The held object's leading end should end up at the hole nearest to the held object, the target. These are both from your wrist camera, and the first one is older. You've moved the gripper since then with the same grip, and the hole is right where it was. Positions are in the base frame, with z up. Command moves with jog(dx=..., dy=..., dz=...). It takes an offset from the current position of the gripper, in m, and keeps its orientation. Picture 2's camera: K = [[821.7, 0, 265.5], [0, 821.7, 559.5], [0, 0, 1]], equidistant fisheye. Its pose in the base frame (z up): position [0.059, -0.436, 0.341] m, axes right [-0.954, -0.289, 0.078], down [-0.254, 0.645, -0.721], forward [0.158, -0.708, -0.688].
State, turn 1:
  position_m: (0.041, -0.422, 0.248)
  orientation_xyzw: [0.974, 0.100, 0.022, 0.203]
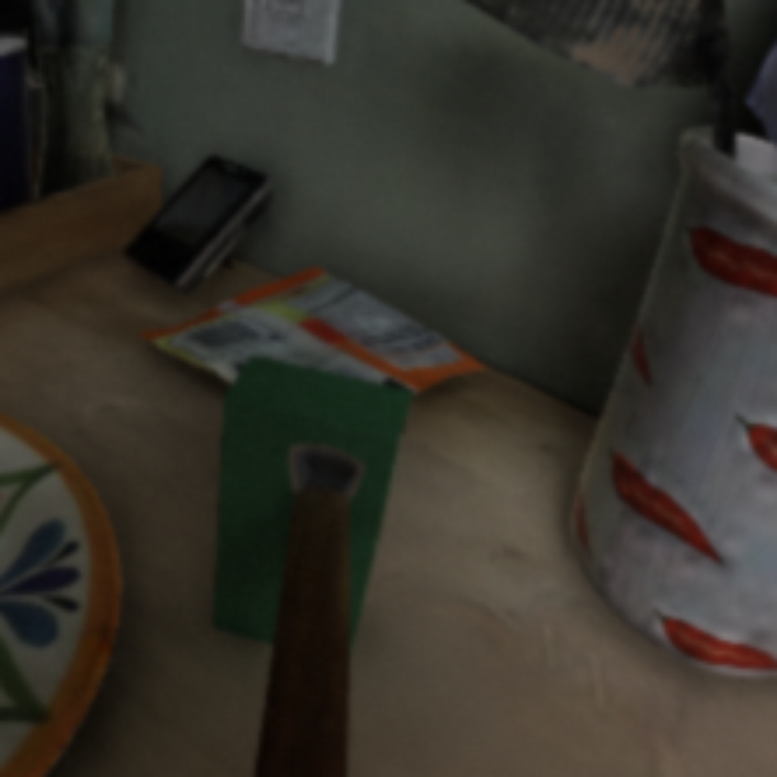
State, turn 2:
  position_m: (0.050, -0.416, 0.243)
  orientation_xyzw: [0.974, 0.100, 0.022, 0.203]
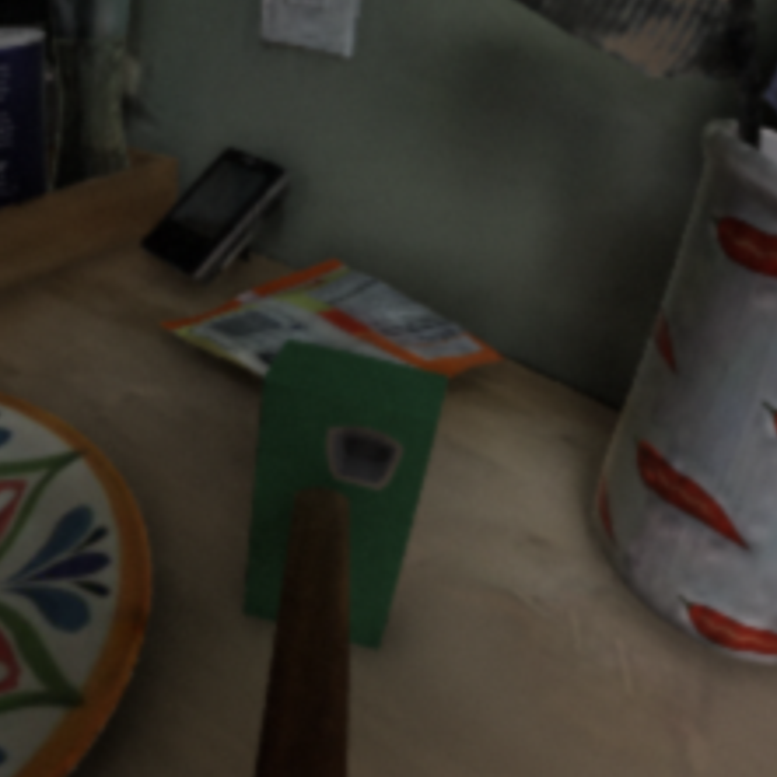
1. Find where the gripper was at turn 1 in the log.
(0.041, -0.422, 0.248)
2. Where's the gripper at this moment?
(0.050, -0.416, 0.243)
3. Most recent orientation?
[0.974, 0.100, 0.022, 0.203]
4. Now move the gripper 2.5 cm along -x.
jog(dx=-0.025, dy=0.000, dz=0.000)
